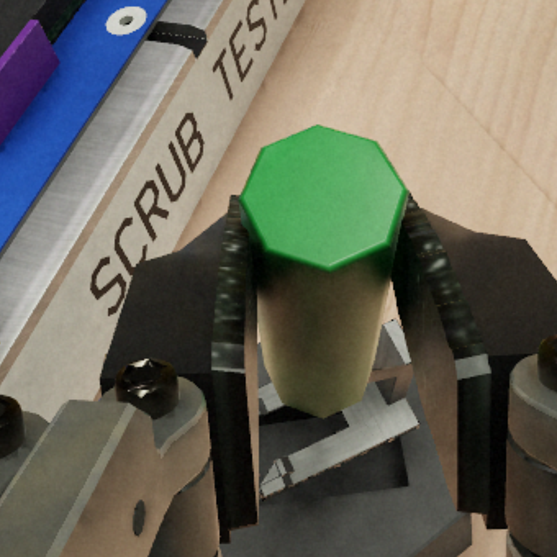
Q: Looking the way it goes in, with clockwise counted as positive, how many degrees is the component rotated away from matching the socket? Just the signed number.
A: -19

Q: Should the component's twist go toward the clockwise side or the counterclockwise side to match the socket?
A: clockwise

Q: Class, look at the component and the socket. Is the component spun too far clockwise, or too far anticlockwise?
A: anticlockwise

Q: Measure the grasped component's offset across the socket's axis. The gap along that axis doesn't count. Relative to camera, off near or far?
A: Near

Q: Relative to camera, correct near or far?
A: Far

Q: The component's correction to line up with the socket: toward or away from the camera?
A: Away

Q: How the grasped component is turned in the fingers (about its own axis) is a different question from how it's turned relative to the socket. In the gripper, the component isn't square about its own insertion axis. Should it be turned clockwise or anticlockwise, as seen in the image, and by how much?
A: clockwise, 22°

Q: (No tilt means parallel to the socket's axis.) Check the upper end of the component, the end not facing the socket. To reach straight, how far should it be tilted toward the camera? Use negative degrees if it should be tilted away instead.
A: -12°

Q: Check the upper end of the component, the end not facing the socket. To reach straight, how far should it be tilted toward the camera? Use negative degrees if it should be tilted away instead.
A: -12°

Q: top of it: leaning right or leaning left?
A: right

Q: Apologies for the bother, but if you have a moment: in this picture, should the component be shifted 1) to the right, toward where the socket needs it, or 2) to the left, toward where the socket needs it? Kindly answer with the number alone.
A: 2

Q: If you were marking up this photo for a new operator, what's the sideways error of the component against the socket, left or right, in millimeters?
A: Right, 3.3 mm
